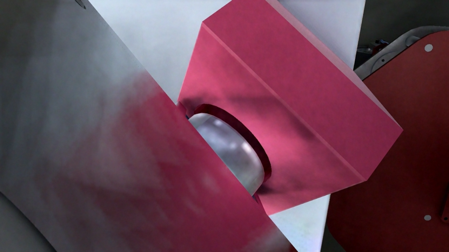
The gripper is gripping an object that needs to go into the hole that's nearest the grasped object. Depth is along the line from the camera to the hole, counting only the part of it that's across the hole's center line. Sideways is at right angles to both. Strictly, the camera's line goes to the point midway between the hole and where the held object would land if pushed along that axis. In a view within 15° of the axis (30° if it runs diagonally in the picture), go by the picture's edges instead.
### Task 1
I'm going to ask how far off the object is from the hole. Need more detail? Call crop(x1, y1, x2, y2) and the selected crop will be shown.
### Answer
crop(160, 100, 290, 230)
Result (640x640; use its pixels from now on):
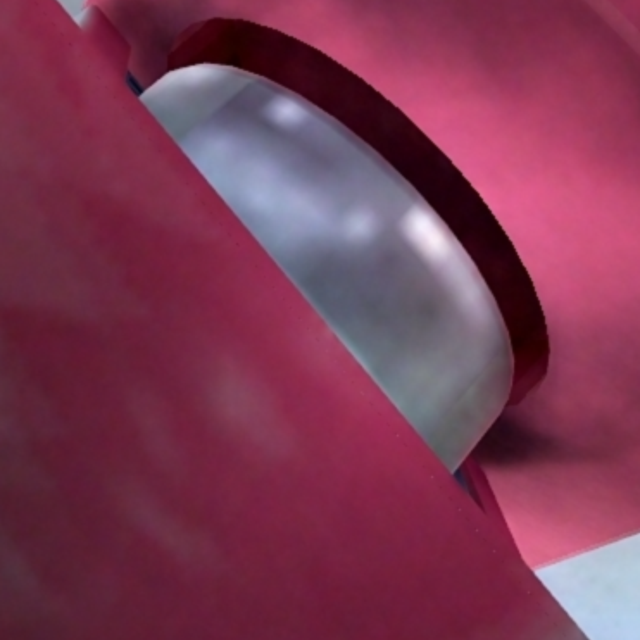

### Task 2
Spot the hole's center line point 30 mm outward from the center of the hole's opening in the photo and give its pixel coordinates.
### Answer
(120, 442)

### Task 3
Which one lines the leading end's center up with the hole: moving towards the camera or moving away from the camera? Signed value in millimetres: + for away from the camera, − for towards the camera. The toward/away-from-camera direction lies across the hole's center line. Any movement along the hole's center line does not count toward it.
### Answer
-3.0

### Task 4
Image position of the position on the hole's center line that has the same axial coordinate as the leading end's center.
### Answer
(339, 228)

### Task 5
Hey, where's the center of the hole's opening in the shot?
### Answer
(347, 220)

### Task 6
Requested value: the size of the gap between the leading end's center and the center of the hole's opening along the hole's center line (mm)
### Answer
1.1

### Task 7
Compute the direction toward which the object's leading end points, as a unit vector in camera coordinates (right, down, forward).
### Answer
[0.65, -0.63, 0.42]

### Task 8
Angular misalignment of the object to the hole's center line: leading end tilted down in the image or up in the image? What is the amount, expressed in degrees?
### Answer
1° up

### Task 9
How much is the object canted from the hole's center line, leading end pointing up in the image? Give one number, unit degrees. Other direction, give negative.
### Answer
1

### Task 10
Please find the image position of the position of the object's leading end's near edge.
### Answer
(407, 168)

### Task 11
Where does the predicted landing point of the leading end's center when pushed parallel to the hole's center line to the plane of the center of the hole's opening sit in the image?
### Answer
(341, 232)

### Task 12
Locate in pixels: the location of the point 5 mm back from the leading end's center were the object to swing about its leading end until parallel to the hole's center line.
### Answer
(298, 274)

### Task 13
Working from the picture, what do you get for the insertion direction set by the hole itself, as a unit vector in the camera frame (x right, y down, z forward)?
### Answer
[0.66, -0.62, 0.43]

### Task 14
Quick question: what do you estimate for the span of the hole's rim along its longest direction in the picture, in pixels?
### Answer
506

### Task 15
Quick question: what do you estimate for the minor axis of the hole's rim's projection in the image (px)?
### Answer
206

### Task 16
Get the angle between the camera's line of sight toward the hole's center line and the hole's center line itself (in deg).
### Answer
66

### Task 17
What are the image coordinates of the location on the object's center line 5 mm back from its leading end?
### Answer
(298, 275)

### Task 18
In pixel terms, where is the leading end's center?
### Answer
(333, 240)
